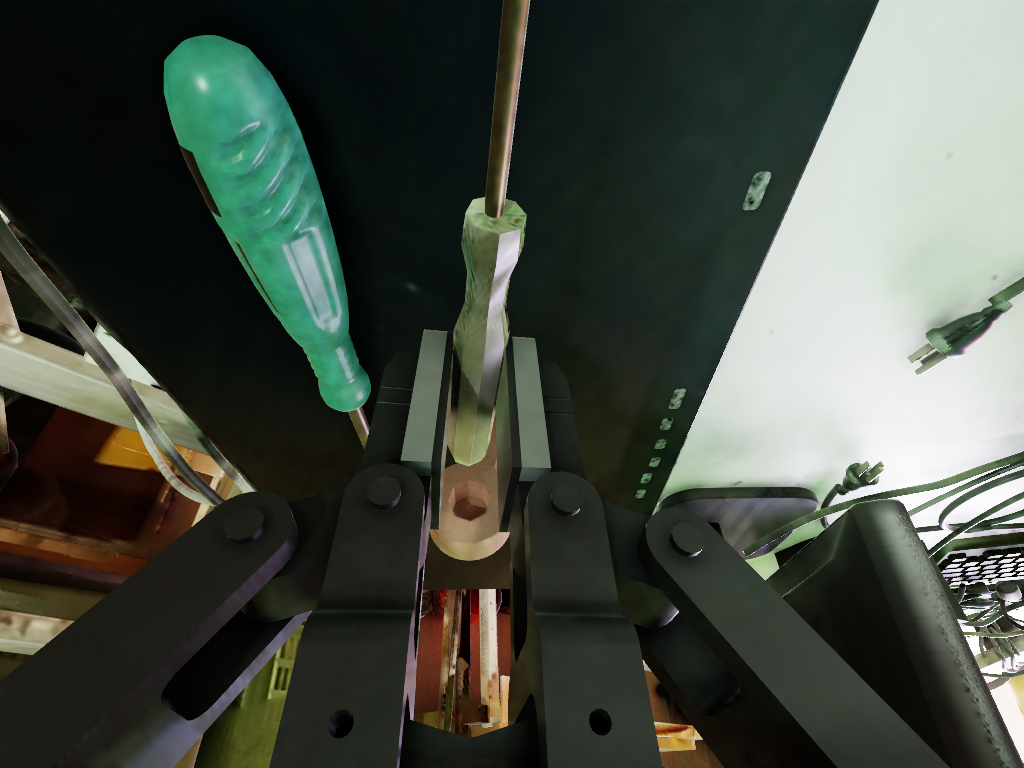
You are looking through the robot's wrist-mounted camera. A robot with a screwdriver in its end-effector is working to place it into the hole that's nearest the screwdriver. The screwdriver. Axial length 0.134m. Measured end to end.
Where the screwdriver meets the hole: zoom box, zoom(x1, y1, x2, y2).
zoom(380, 310, 620, 550)
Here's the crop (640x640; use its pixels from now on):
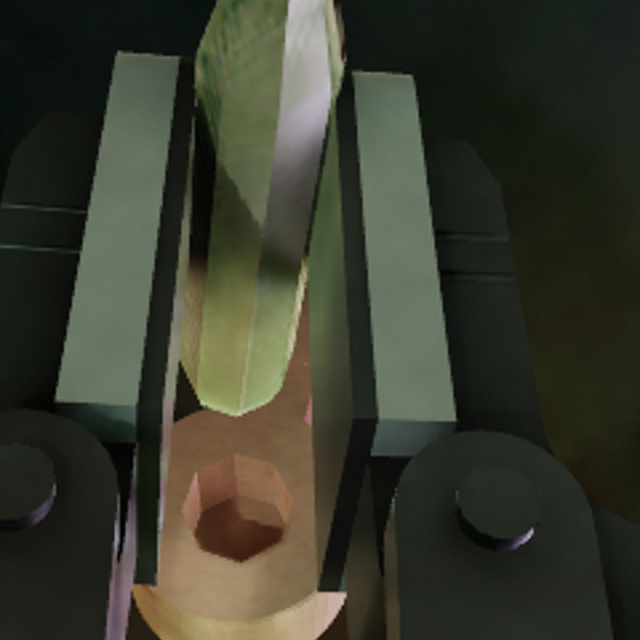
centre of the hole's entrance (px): x=237, y=506
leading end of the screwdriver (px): x=233, y=371
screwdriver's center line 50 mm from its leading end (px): x=268, y=40
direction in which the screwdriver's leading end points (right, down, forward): [-0.12, 0.60, 0.79]
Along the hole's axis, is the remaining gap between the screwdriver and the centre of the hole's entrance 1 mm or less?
no
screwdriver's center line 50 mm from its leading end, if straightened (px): x=205, y=24
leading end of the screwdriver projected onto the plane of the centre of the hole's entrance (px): x=241, y=478
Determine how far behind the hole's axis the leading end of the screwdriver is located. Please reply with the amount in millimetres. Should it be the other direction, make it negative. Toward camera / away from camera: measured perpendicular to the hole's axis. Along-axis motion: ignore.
3.6
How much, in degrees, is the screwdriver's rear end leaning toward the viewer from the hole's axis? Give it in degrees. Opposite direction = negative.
2
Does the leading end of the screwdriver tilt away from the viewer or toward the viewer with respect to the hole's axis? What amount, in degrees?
away, 2°
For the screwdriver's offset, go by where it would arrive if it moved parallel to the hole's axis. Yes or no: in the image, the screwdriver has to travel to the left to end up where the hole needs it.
Yes
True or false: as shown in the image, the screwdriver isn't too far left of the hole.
True
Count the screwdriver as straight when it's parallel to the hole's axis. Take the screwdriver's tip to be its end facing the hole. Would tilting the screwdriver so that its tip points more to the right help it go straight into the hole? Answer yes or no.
yes
